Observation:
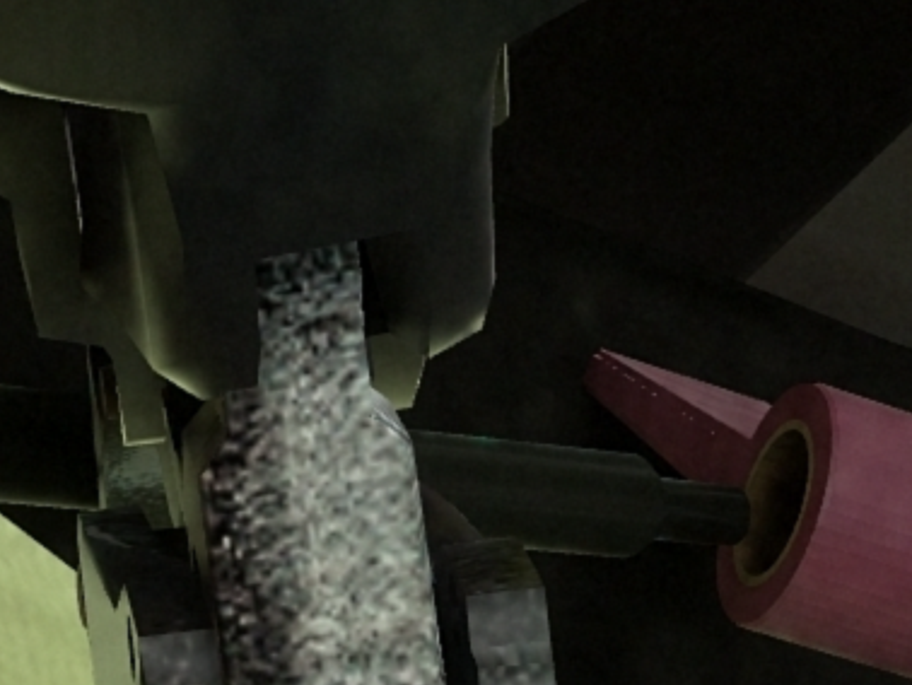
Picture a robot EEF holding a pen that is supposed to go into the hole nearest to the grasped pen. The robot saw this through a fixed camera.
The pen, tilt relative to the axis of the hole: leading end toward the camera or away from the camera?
Away
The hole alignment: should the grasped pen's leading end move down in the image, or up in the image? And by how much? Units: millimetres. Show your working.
Leading end at [731, 516], hole at [773, 502]
Gap along the axis ≈ 2.5 mm
Pushed straight in, it lands at [754, 523]
Its miss has a component of 25.2 px down in the image
Scale that way ≈ 10.24 px/mm
Offset = 25.2 / 10.24 = 2.5 mm
Answer: Up, 2.5 mm
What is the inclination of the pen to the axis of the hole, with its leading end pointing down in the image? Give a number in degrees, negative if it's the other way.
-9
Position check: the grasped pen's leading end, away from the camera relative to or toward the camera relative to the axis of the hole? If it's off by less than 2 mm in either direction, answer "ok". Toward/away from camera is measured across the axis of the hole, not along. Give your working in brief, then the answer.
Leading end at [731, 516], hole at [773, 502]
Gap along the axis ≈ 2.5 mm
Pushed straight in, it lands at [754, 523]
Its miss has a component of 12.0 px away from the camera
Scale that way ≈ 3.76 px/mm
Offset = 12.0 / 3.76 = 3.2 mm
Answer: Away
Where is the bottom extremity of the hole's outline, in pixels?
[750, 576]
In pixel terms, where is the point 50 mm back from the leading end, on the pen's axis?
[307, 473]
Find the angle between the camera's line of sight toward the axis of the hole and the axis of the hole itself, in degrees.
68 deg
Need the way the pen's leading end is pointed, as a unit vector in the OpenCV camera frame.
[0.78, 0.11, 0.61]
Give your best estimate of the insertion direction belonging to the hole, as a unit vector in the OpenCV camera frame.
[0.90, 0.30, 0.31]
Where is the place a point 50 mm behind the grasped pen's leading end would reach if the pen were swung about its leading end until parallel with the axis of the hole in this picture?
[256, 368]
